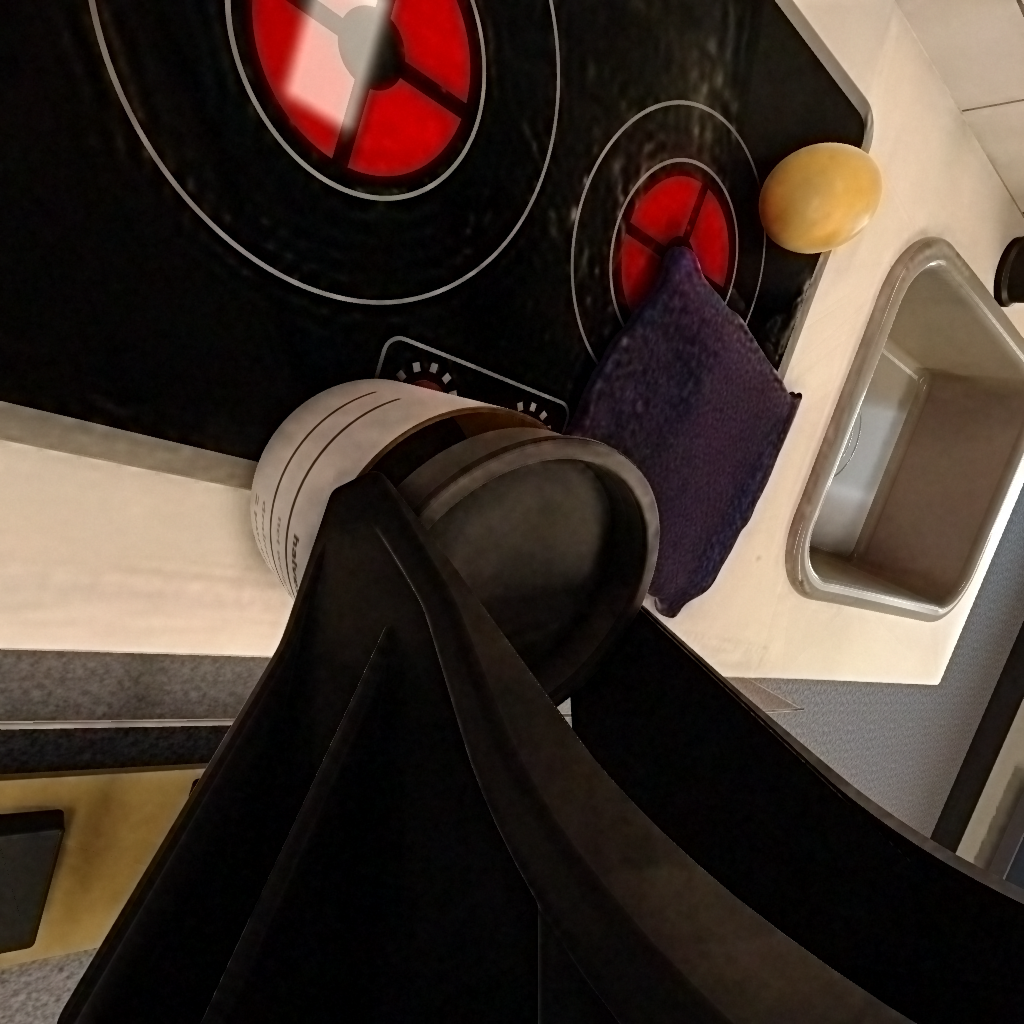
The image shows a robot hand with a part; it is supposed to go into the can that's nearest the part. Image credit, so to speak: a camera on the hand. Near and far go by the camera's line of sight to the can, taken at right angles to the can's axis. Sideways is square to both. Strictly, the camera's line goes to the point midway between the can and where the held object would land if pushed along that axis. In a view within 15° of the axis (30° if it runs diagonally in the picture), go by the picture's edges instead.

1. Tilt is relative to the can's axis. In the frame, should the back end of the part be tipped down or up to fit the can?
up

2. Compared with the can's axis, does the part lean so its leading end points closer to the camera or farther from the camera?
Closer

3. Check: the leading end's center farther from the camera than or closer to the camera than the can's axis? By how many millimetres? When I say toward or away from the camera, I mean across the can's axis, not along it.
0.2 mm farther
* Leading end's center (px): (490, 572)
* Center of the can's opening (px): (471, 563)
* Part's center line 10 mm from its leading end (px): (518, 599)
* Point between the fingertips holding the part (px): (491, 538)
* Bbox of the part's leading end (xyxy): [340, 427, 610, 697]
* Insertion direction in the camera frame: [-0.57, -0.28, 0.77]
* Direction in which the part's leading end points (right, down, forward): [-0.53, -0.44, 0.72]
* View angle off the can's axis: 38°
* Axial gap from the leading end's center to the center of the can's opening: 6.4 mm
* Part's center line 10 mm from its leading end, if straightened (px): (519, 591)
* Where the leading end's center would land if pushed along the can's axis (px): (473, 561)
